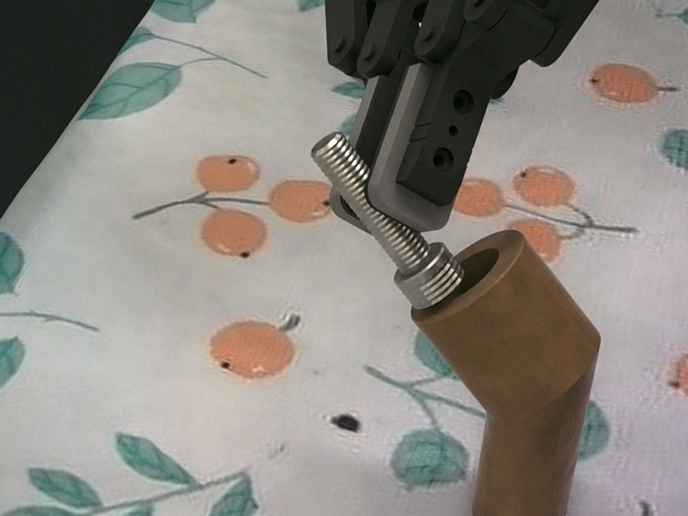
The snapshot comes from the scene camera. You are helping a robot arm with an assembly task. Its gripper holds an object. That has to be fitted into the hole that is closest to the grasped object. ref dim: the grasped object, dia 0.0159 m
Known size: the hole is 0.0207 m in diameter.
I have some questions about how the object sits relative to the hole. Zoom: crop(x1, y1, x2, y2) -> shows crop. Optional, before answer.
crop(290, 20, 650, 380)
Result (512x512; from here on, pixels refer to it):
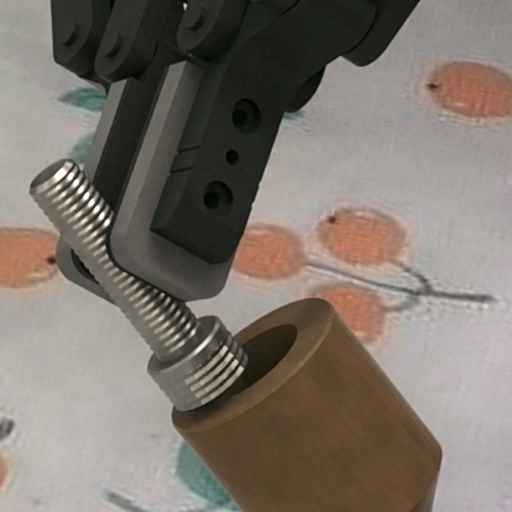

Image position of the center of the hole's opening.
(250, 362)

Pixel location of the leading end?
(214, 385)

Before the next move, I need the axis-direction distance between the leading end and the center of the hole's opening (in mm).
1.5 mm

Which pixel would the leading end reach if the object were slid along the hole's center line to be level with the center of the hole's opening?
(219, 391)

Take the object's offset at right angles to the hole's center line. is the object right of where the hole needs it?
no

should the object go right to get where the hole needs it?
yes

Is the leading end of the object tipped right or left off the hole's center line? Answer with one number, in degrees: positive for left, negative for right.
1

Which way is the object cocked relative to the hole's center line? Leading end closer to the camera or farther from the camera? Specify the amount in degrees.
Farther, 1 degree

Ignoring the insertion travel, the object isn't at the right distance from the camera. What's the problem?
It's too close to the camera.
